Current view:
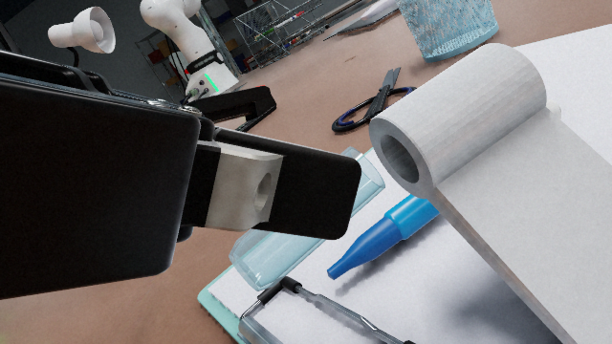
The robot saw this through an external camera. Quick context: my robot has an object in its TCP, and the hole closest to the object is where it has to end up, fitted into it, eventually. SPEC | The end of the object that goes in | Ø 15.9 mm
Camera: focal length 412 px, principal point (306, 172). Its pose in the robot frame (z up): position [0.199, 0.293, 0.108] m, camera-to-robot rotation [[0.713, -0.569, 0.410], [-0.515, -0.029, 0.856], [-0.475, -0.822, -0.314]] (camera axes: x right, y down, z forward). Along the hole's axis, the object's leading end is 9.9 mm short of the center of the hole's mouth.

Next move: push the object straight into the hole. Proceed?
Not yet. Swing the object's tail end 6.0 degrees toward the top of the picture and 4.9 degrees nearer to the camera, pivoting on its leading end. Shift the object 3.3 mm toward the bottom of the picture and 0.9 mm further from the camera. Then slide it straight in.
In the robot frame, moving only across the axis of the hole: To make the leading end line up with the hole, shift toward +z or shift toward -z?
-z
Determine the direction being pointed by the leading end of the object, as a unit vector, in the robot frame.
[0.95, -0.28, 0.13]
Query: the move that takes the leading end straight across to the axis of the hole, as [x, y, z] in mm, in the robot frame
[-0.1, -0.5, -3.3]
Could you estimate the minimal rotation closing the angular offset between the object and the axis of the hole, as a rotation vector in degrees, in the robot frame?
[2, 7, 2]
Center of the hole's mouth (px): (398, 159)
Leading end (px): (366, 167)
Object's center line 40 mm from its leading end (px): (257, 260)
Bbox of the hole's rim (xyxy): [380, 134, 419, 183]
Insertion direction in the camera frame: [0.82, -0.54, 0.19]
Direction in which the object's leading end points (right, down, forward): [0.76, -0.64, 0.11]
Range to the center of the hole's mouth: 12.3 cm
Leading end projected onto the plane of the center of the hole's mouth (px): (393, 149)
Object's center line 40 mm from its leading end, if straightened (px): (248, 249)
